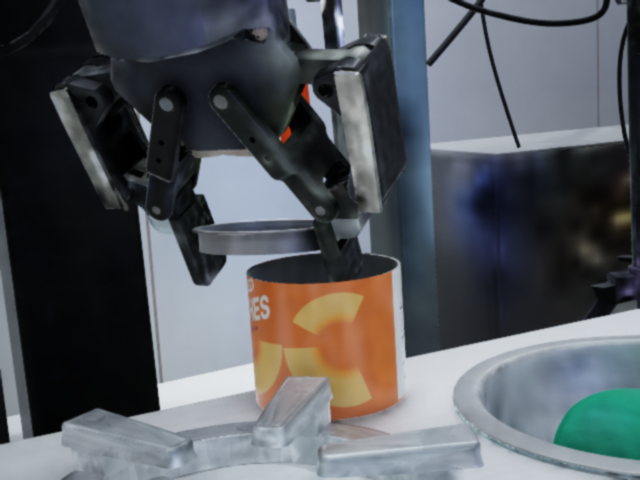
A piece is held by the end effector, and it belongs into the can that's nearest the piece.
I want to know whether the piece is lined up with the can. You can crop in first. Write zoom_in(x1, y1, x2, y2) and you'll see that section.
zoom_in(30, 80, 420, 470)
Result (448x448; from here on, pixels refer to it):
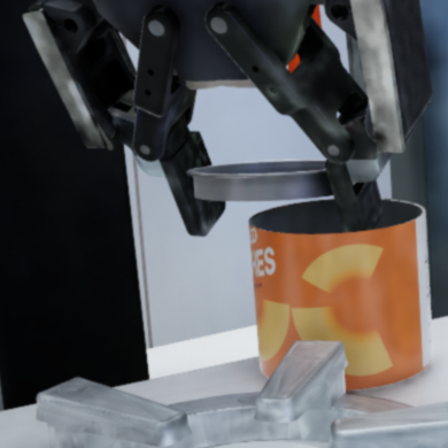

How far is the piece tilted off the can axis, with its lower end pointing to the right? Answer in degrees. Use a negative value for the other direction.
-1

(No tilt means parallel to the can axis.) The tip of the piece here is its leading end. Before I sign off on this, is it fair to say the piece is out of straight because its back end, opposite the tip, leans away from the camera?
Yes

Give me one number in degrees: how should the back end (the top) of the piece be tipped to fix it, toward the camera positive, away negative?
+4°

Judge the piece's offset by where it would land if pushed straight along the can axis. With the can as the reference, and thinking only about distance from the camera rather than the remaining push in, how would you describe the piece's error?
Further from the camera than the target

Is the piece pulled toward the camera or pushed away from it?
pushed
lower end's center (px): [274, 192]
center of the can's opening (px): [337, 215]
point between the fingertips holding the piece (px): [287, 236]
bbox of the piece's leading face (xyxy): [194, 184, 354, 201]
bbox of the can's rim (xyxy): [252, 199, 423, 234]
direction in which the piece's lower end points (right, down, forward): [0.04, 0.99, 0.09]
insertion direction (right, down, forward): [0.06, 0.98, 0.17]
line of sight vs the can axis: 79°
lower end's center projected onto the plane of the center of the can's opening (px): [275, 209]
